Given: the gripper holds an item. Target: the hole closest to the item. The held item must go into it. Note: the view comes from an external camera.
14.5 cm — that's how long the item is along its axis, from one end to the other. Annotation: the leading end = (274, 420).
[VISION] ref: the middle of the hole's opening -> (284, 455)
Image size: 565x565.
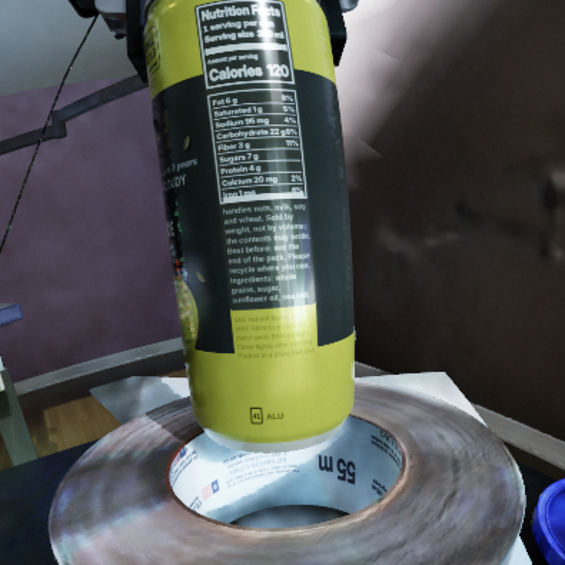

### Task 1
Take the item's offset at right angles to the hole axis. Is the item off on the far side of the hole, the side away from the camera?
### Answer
Yes
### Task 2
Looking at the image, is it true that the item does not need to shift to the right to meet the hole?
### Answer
No
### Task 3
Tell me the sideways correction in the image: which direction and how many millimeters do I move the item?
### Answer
Right, 3 mm
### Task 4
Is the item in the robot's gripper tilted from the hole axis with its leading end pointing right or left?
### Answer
Left
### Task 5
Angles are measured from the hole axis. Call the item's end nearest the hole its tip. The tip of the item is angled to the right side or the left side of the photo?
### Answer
It is angled to the left side.
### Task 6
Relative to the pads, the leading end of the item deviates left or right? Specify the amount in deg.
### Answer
0°
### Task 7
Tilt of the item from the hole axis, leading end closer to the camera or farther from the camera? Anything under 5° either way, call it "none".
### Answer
none
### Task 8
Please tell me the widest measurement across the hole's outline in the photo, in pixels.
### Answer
232 px
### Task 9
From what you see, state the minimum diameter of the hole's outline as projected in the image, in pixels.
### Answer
117 px
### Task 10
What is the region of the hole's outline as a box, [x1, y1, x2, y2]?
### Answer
[169, 409, 401, 528]
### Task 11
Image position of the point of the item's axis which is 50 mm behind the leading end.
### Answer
(263, 277)
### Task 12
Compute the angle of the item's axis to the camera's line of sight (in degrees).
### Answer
65°
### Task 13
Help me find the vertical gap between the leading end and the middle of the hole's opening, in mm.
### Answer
5 mm
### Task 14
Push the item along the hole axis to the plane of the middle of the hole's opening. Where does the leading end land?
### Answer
(275, 433)
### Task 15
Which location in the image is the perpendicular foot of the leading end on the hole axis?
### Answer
(283, 441)
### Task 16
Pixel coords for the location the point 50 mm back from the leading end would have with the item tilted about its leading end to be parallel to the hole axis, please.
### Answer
(258, 277)
